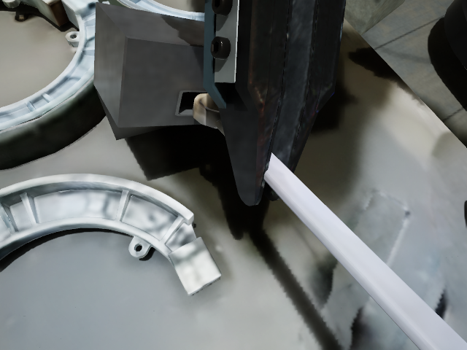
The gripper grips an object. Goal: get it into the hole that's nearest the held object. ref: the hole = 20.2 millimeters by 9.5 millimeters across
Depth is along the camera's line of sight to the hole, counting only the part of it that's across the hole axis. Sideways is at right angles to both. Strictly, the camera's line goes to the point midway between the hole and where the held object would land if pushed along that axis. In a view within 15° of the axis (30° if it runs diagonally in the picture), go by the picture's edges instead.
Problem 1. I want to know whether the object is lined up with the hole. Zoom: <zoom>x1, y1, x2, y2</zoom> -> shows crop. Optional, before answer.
<zoom>140, 50, 310, 220</zoom>
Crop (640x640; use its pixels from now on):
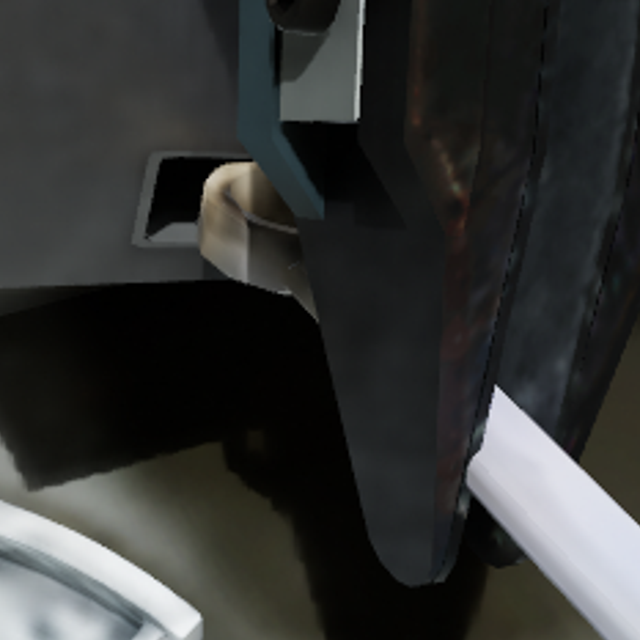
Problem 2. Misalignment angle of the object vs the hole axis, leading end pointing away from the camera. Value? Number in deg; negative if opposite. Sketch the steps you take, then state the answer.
Leading end at (246, 186)
50 mm back along its center line: (546, 497)
If it were straight, that would be at (551, 501)
The difference has a component of 6.3 px closer to the camera
At about 6.33 px/mm, that's 6.3 / 6.33 = 1.0 mm
Its back end leans asin(1.0 / 50) = 1° that way, so its leading end points farther from the camera
Final answer: 1
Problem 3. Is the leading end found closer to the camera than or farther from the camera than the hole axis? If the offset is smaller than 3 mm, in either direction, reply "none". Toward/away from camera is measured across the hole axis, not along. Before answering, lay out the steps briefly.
Leading end at (246, 186), hole at (240, 201)
Gap along the axis ≈ 0.3 mm
Pushed straight in, it lands at (245, 184)
Its miss has a component of 9.0 px closer to the camera
Scale that way ≈ 7.64 px/mm
Offset = 9.0 / 7.64 = 1.2 mm
Final answer: none
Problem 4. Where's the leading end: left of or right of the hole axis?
Right
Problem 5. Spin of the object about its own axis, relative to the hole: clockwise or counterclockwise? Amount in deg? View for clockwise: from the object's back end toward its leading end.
3° counterclockwise
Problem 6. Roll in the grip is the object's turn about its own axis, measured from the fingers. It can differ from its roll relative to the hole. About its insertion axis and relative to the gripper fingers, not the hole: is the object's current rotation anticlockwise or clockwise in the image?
anticlockwise
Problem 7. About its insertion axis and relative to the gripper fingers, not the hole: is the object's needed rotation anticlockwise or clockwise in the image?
clockwise
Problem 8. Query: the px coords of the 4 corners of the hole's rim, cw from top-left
(160, 155), (334, 161), (310, 240), (142, 243)
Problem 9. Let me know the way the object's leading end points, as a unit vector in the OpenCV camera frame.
[-0.51, -0.62, 0.60]
